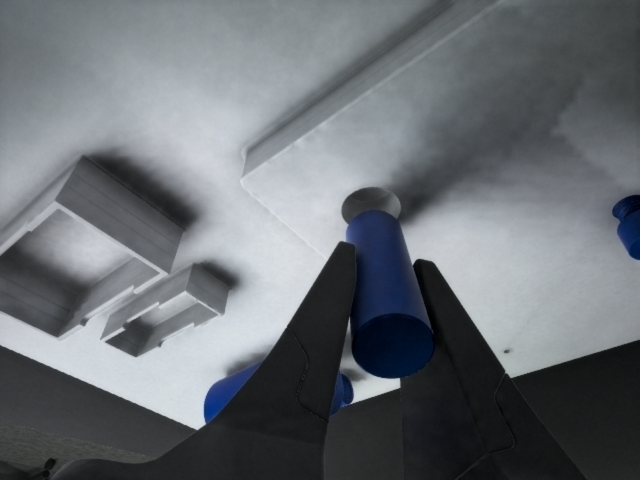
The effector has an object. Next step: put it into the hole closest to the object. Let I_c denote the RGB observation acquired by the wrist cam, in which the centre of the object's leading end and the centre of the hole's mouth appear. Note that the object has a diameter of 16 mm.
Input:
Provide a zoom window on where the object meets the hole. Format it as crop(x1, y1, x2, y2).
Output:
crop(250, 170, 560, 480)
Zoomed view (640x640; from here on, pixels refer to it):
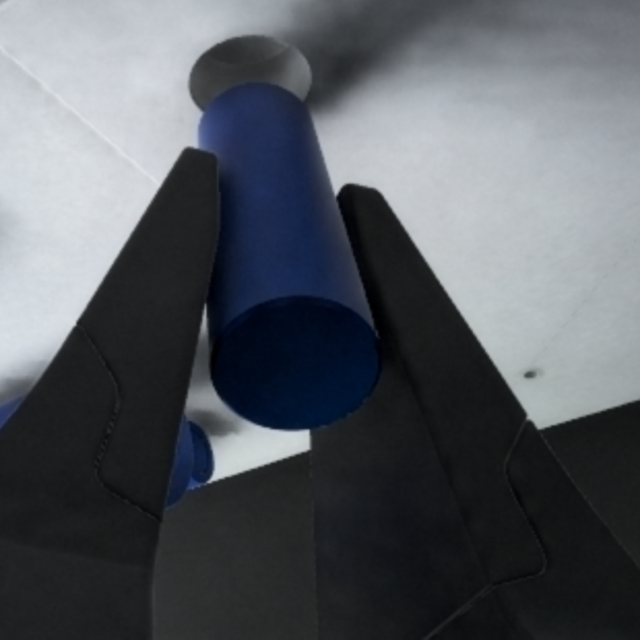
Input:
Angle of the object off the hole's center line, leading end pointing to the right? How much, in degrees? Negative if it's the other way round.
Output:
-2
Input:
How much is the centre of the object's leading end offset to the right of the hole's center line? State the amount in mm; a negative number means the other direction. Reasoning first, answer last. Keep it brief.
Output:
Leading end at (255, 134), hole at (249, 83)
Gap along the axis ≈ 6.1 mm
Pushed straight in, it lands at (252, 103)
Its miss has a component of 1.0 px to the right
Scale that way ≈ 7.14 px/mm
Offset = 1.0 / 7.14 = 0.1 mm
So: 0.1
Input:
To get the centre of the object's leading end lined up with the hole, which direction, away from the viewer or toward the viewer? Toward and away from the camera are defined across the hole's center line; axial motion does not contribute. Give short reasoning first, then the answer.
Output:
Leading end at (255, 134), hole at (249, 83)
Gap along the axis ≈ 6.1 mm
Pushed straight in, it lands at (252, 103)
Its miss has a component of 20.7 px away from the viewer
Scale that way ≈ 5.2 px/mm
Offset = 20.7 / 5.2 = 4.0 mm
So: toward
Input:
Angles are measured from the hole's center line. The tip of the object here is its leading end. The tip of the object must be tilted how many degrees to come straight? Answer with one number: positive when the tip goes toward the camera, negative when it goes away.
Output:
+18°
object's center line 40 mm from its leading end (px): (285, 310)
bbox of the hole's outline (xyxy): [189, 36, 309, 126]
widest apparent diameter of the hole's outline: 120 px
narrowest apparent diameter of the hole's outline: 89 px
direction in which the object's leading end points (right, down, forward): [0.03, -0.45, 0.89]
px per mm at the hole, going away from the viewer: 5.3
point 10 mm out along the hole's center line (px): (254, 134)
